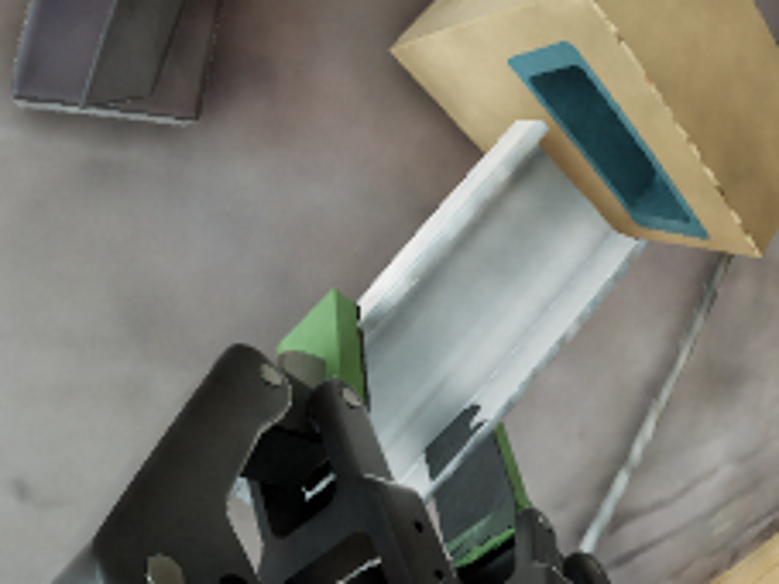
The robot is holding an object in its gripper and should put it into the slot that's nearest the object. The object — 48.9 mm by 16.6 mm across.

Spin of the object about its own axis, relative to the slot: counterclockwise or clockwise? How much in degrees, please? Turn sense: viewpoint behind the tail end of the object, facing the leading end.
Counterclockwise, 3°

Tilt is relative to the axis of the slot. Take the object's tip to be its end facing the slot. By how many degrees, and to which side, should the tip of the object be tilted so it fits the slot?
5° to the left

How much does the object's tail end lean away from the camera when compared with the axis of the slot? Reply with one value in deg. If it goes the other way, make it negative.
9

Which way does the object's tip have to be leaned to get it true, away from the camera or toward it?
Away

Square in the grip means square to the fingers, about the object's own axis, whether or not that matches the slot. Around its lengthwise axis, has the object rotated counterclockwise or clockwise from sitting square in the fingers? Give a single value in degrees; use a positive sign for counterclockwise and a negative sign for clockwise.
3

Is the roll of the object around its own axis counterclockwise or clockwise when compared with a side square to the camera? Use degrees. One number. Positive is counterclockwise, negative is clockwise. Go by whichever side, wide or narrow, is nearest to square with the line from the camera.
-28

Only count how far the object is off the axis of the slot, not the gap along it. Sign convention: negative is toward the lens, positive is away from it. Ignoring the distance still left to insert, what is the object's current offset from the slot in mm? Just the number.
16.6

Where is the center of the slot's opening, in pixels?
[611, 149]

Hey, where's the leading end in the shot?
[583, 182]

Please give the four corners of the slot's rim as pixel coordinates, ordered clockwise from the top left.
[522, 74], [580, 64], [693, 222], [635, 215]

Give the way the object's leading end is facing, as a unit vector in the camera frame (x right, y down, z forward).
[0.65, -0.76, 0.07]

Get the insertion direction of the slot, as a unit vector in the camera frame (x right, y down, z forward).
[0.58, -0.79, 0.22]

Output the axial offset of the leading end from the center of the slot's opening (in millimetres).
4.5 mm

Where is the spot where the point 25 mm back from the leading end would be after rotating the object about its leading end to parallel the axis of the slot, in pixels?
[531, 255]

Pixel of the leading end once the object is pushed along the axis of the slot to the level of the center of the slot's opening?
[592, 170]
